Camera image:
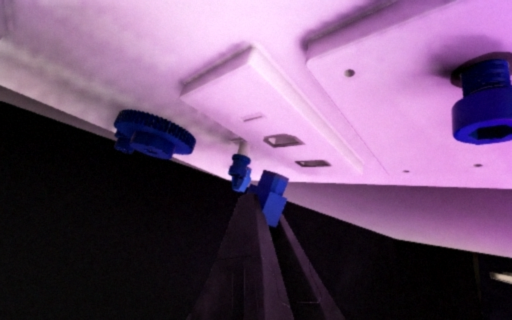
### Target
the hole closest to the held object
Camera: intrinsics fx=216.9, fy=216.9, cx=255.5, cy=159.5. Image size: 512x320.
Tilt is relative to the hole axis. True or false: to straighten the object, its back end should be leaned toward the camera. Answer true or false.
true
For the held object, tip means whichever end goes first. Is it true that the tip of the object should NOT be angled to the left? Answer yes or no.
no
